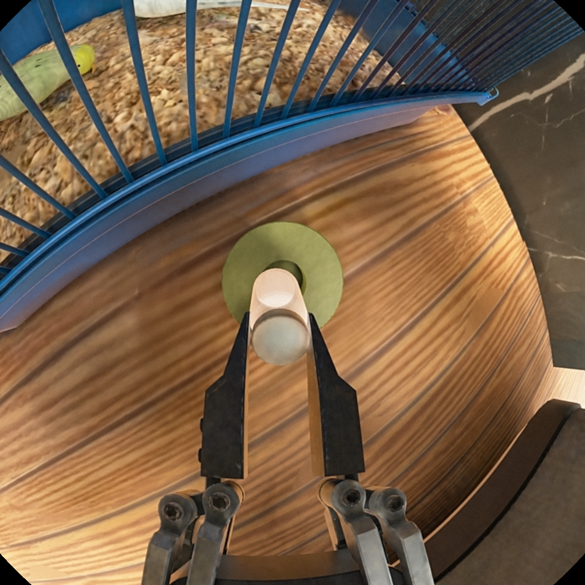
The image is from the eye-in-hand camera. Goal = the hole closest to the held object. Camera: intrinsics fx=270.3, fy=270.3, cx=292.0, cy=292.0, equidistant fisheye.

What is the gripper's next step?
Tilt the held object's tail end 10.9° up in the image, pivoting on its leading end. Shift the held object 4 mm right and 2 mm up in the image. Then guide it straight in.
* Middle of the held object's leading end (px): (275, 289)
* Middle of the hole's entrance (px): (283, 283)
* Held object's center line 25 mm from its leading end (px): (277, 309)
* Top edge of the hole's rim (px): (283, 259)
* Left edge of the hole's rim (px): (259, 283)
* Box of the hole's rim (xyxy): [259, 260, 306, 306]
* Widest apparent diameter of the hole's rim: 47 px
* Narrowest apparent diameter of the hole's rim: 46 px
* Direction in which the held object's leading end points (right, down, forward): [-0.09, -0.35, 0.93]
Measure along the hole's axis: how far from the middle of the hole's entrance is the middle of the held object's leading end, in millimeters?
Unclear when looking along the axis: about 1 to 16 mm. A look from the side would settle it.
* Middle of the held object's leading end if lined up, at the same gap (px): (283, 284)
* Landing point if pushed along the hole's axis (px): (275, 287)
